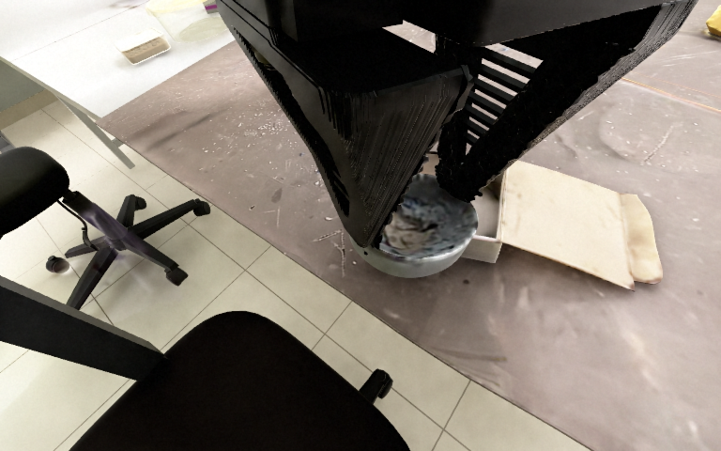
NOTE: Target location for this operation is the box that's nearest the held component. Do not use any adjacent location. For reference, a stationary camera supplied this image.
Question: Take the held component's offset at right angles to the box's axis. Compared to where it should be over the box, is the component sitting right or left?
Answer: left

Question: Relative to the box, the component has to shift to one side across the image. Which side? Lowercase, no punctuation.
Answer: right

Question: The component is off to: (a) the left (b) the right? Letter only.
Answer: a

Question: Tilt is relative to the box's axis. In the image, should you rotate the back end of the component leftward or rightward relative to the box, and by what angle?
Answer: Leftward, 8°

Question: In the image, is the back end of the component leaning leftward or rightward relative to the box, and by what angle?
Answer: Rightward, 8°

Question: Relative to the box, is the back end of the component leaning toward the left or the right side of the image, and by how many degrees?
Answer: Toward the right side, 8 degrees

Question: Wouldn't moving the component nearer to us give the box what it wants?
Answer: No

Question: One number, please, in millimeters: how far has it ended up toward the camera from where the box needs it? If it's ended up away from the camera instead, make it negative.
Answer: +30.8 mm

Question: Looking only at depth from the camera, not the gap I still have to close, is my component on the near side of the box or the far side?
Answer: It's on the near side.

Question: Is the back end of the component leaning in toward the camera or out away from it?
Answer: away
